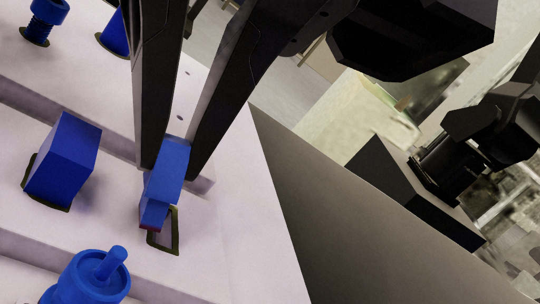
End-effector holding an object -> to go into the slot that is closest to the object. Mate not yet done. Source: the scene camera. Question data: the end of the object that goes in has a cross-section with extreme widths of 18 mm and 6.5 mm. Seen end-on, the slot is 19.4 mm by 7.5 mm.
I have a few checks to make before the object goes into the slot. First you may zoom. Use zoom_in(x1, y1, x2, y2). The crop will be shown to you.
zoom_in(50, 94, 260, 304)
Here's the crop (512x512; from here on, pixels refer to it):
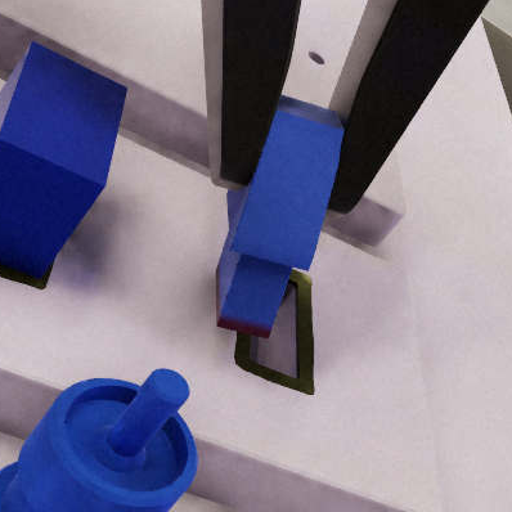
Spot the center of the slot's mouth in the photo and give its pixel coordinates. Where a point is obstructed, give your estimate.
(275, 319)
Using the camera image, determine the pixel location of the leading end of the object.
(240, 303)
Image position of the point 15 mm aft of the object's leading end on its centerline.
(278, 194)
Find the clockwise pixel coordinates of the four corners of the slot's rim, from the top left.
(252, 262), (298, 282), (300, 381), (249, 360)
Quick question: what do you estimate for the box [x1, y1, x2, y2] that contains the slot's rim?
[249, 262, 300, 381]
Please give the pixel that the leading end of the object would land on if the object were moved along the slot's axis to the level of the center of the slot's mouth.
(224, 323)
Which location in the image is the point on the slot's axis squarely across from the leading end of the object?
(291, 299)
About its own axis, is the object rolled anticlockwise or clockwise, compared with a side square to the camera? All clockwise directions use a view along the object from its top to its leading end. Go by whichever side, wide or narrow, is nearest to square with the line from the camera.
anticlockwise
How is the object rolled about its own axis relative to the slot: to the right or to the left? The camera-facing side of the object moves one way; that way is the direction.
left
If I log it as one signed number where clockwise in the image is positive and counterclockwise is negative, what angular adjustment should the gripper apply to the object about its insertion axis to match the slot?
-5°
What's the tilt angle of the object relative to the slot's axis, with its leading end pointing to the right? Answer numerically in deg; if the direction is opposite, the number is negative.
19
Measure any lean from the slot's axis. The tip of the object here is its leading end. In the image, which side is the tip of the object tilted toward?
Right
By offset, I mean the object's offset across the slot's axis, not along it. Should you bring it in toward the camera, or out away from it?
Out away from it
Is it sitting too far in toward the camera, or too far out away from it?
Too far in toward the camera
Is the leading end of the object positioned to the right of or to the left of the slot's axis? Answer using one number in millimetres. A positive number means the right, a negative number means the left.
-5
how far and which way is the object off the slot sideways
5 mm left
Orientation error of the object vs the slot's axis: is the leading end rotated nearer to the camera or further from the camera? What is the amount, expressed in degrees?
nearer, 12°
